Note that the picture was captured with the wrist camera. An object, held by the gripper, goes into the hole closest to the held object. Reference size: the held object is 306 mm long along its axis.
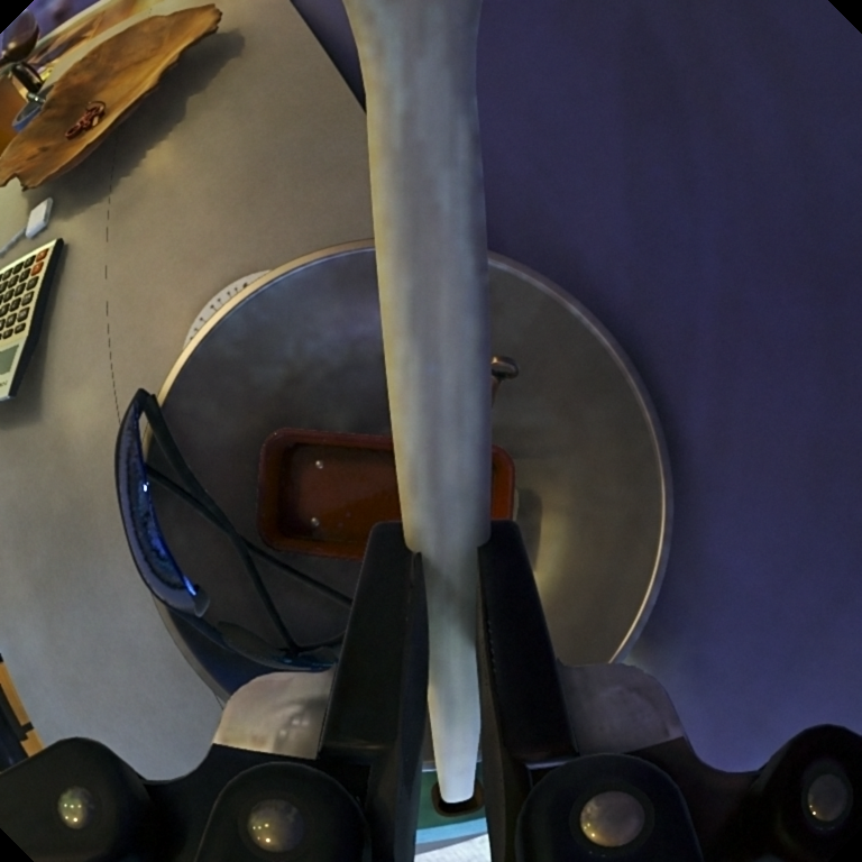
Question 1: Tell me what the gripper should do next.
It's lined up and straight, so slide it straight in.
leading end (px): (456, 791)
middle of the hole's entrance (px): (458, 796)
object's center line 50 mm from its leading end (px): (453, 739)
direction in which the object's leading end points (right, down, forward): [0.06, 0.93, 0.36]
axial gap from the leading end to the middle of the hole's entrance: 11.5 mm
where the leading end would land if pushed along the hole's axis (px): (456, 799)
